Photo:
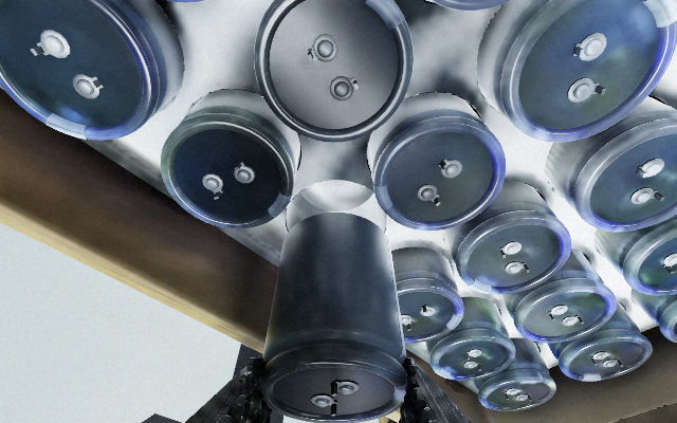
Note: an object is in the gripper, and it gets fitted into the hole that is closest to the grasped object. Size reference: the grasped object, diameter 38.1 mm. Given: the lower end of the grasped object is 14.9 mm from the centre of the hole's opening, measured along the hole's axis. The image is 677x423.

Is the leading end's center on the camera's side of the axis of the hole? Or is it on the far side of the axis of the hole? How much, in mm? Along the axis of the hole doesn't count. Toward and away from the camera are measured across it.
0 mm
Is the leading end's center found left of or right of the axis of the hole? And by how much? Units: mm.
0 mm
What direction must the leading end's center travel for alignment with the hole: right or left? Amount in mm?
0 mm
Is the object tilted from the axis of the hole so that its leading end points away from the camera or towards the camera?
Towards
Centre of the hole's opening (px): [336, 223]
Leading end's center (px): [336, 250]
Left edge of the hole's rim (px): [285, 222]
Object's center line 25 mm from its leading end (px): [335, 310]
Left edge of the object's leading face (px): [283, 249]
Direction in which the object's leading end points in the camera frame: [0.01, -0.65, 0.76]
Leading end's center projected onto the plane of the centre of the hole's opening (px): [336, 224]
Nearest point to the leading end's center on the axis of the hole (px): [336, 249]
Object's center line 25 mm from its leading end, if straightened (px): [335, 307]
